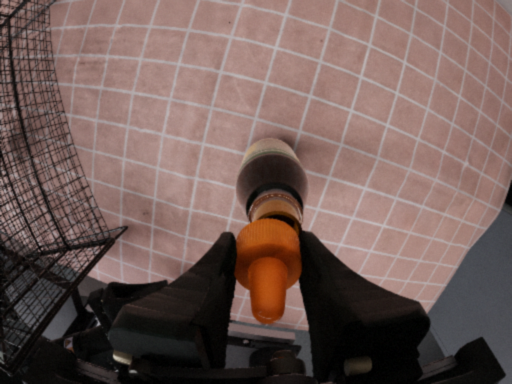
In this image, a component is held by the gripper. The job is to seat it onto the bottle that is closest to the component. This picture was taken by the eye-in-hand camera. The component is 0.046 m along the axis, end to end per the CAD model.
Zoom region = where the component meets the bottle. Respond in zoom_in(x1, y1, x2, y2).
zoom_in(190, 180, 360, 350)
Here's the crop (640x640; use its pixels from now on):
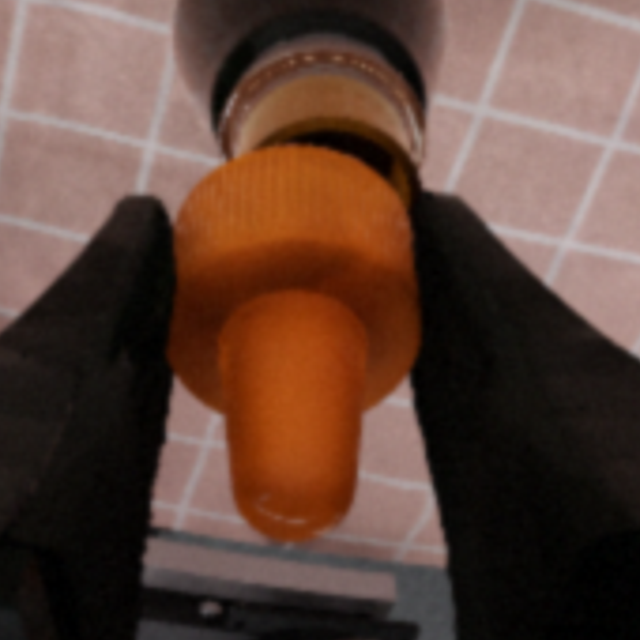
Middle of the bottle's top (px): [327, 204]
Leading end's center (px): [291, 247]
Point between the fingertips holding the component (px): [292, 254]
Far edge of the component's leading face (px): [297, 338]
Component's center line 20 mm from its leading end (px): [294, 348]
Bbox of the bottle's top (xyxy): [231, 116, 423, 282]
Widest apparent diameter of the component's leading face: 239 px
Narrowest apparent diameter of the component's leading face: 194 px
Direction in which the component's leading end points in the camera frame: [0.02, -0.38, 0.92]
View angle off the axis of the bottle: 30 degrees
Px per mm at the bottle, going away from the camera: 6.6
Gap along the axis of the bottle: 3.3 mm
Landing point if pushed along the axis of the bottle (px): [291, 234]
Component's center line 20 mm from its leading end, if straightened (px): [293, 342]

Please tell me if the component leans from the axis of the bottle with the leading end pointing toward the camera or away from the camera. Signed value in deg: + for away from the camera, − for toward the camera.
-3

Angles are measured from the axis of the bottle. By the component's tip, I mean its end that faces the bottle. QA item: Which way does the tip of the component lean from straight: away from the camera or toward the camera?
The tip leans 3° toward the camera.

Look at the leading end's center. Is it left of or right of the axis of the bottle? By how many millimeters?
Left, 4.9 mm

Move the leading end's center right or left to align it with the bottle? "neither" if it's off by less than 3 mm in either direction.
Right

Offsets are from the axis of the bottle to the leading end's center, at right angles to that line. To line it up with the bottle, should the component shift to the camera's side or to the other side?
the camera's side

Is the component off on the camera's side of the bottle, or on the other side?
the other side
